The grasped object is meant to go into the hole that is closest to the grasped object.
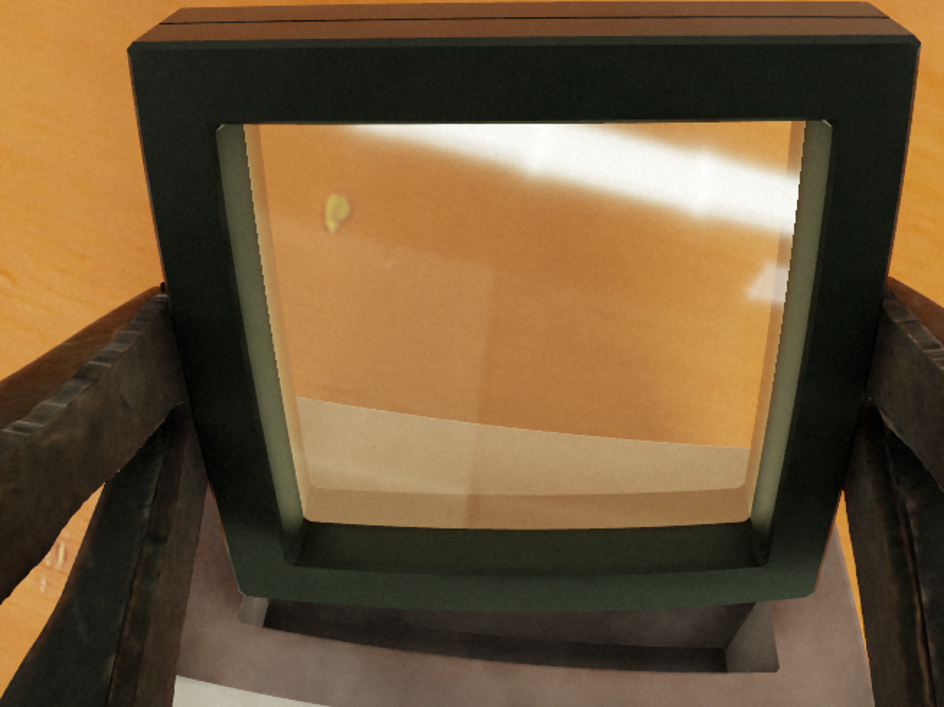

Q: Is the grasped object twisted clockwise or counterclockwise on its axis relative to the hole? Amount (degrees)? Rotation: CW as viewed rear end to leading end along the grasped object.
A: counterclockwise, 0.6°

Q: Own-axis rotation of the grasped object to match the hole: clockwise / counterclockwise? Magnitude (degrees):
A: clockwise, 0.6°

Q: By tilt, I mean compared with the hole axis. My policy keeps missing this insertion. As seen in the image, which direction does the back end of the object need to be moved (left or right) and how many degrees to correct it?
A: Right, 10.3 degrees

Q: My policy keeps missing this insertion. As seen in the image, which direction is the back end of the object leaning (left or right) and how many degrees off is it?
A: Left, 10.3 degrees

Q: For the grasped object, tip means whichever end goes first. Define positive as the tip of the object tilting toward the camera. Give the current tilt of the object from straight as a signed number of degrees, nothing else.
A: 7.4

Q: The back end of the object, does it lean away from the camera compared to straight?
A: Yes

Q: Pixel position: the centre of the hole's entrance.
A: (516, 614)

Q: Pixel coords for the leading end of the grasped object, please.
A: (526, 574)

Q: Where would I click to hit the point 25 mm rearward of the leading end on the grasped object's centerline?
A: (526, 422)

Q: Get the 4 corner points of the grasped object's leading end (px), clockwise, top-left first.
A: (262, 524), (792, 524), (815, 599), (238, 598)

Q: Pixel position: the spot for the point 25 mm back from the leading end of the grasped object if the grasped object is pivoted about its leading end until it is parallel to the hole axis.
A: (561, 450)

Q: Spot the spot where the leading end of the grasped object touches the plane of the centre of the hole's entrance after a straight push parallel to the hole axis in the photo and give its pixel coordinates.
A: (513, 617)
